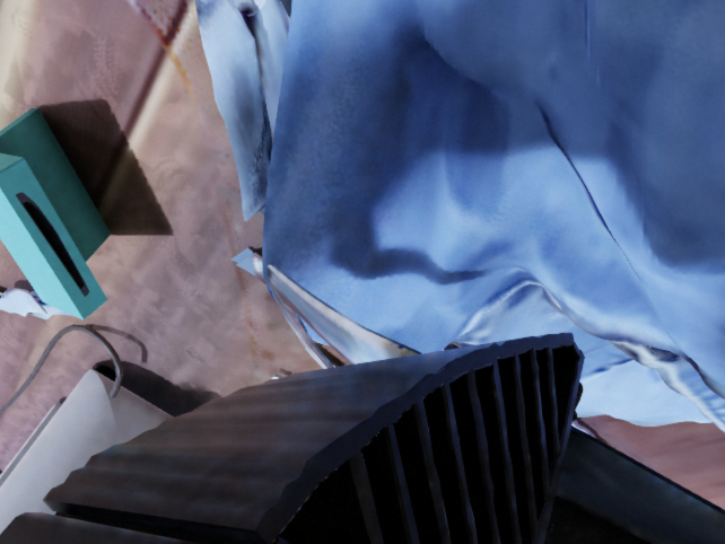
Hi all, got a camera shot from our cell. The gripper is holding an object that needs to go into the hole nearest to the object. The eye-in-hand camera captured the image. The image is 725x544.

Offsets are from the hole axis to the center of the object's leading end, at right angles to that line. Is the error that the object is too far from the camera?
Yes

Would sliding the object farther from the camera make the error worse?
Yes

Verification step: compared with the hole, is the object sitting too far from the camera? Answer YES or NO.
YES

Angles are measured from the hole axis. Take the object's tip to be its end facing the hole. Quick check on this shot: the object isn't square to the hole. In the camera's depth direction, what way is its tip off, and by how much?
Away from the camera, 31°

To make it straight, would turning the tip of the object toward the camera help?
Yes
